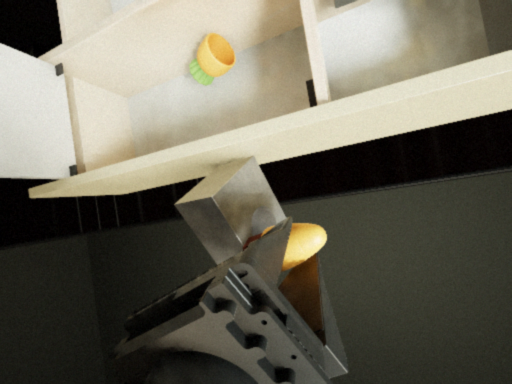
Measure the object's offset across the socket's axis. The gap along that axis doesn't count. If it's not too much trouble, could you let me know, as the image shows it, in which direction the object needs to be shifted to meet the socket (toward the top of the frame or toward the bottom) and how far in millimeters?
Toward the top of the frame, 25.1 mm
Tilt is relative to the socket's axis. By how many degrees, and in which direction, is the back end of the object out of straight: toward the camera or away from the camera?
3.9°, toward the camera
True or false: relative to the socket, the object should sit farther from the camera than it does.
True
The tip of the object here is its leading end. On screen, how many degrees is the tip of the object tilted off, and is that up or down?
13.4°, down
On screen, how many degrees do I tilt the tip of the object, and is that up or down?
13.4°, up
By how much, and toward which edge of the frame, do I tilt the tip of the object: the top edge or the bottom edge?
13.4° toward the top edge
